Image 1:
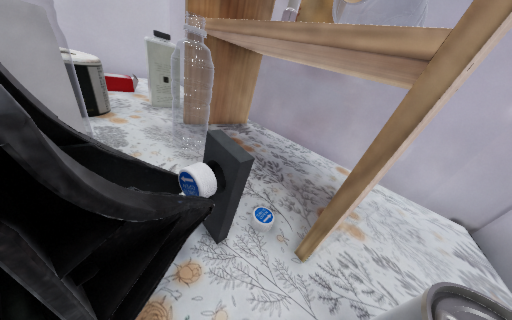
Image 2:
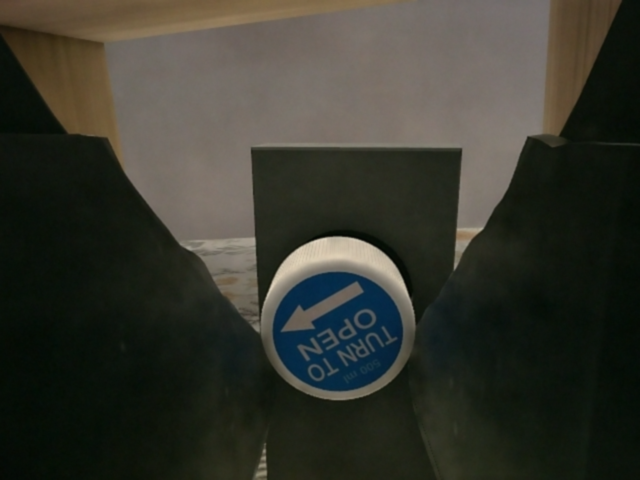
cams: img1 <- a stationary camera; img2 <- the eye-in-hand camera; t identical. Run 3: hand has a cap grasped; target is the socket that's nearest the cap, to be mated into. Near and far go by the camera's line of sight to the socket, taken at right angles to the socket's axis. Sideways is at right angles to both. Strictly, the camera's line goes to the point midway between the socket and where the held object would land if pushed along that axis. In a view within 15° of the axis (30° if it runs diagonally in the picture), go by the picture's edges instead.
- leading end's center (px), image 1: (205, 178)
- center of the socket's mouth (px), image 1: (215, 177)
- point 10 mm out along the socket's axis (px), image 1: (205, 180)
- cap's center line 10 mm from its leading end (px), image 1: (194, 183)
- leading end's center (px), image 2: (337, 302)
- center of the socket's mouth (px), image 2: (346, 293)
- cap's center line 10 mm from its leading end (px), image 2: (337, 321)
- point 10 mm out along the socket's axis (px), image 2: (339, 309)
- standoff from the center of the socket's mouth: 10.1 mm
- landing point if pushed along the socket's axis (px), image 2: (345, 286)
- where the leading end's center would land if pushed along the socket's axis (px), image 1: (215, 175)
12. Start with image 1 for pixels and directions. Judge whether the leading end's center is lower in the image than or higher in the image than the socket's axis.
higher
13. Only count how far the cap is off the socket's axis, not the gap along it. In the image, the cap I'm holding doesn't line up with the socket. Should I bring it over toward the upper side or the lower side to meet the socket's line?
lower
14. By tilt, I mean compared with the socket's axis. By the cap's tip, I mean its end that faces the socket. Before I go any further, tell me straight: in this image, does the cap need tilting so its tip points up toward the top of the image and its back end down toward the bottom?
No
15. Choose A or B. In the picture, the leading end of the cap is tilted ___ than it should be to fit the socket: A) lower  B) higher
B
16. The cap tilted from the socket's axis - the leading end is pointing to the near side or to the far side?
far side
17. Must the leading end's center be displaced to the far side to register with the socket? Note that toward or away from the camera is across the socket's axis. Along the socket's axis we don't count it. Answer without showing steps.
yes
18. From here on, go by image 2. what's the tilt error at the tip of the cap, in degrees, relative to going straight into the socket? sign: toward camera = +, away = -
-5°
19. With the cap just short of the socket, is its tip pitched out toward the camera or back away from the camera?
Back away from the camera
